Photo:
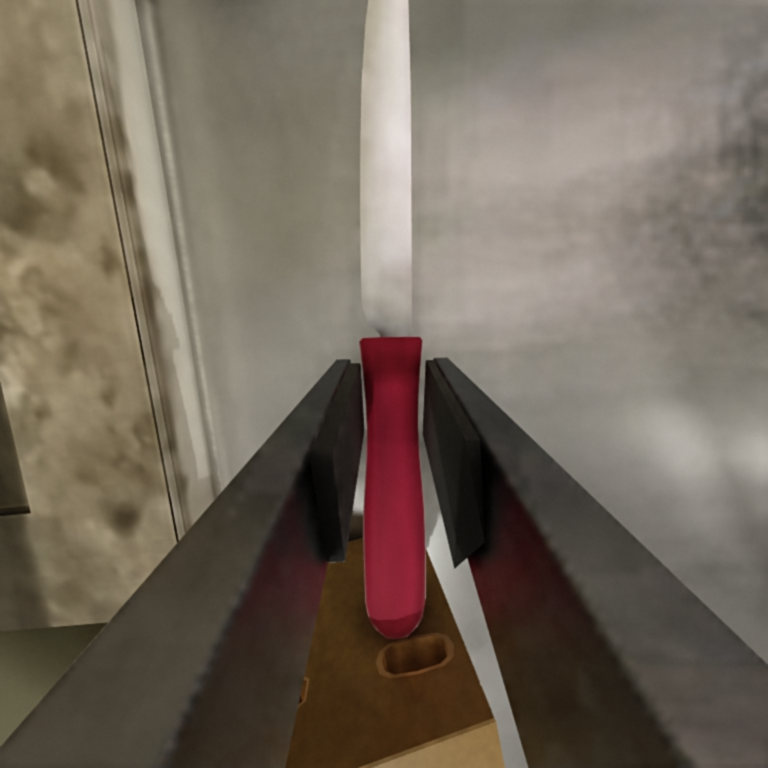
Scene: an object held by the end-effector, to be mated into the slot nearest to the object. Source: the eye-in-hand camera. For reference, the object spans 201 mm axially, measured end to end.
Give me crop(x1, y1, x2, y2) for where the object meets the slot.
crop(200, 408, 560, 768)
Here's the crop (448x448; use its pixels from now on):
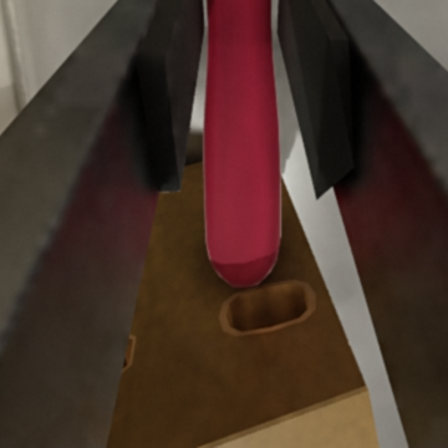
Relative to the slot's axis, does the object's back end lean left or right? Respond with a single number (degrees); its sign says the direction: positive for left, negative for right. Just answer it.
-10
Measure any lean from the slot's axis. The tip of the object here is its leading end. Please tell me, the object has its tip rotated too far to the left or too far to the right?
Too far to the left.
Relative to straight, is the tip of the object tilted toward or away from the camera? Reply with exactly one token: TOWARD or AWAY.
AWAY
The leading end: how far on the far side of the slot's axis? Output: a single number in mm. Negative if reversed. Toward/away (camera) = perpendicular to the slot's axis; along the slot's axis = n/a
5
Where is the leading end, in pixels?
(244, 278)
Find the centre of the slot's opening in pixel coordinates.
(267, 306)
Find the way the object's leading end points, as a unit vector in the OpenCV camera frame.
[0.02, 0.99, 0.15]
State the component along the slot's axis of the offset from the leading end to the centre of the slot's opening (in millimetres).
4
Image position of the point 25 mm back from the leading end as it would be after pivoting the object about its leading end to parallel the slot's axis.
(226, 195)
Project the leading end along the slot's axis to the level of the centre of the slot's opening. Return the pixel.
(246, 292)
